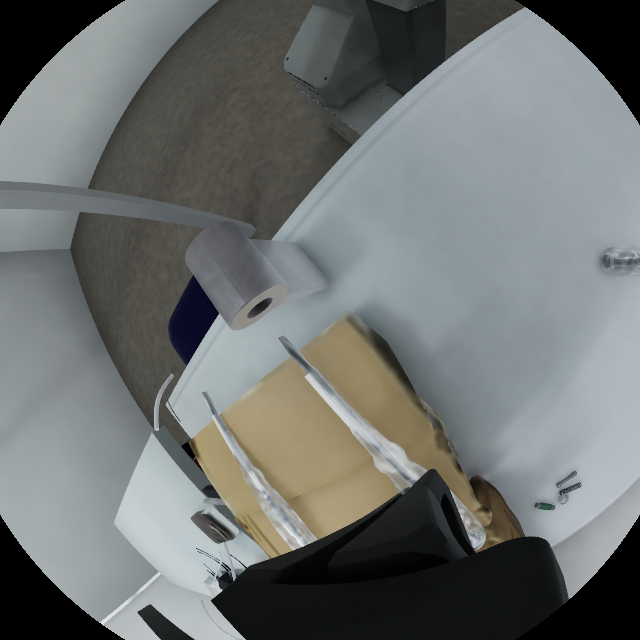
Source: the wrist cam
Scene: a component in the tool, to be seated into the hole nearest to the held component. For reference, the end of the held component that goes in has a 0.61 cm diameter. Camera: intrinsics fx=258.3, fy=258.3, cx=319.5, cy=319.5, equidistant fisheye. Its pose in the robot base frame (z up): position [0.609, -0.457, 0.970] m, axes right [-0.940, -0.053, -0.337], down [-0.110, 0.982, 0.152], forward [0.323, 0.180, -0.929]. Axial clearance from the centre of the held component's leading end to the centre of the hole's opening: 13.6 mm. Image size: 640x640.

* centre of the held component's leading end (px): (280, 336)
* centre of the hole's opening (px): (260, 308)
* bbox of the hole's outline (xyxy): [247, 297, 272, 318]
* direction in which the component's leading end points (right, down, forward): [-0.66, -0.75, 0.09]
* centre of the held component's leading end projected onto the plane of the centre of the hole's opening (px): (258, 308)
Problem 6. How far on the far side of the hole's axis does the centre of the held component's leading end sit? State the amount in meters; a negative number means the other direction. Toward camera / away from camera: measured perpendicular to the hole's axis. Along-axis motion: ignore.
-0.0001
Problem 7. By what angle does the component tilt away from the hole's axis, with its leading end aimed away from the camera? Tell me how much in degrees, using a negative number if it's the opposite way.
-1
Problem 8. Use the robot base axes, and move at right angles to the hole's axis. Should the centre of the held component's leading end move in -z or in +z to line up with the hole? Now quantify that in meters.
-z, 0.0003 m
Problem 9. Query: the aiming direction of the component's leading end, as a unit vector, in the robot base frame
[0.73, -0.69, 0.02]
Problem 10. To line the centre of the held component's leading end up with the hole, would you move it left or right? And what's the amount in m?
right, 0.0005 m
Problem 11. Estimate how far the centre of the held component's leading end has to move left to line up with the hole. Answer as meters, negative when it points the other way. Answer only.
-0.0005
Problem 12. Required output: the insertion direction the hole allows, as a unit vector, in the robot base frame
[0.72, -0.70, 0.00]
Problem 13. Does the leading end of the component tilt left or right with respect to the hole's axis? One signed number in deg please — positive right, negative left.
-1
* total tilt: 2 deg
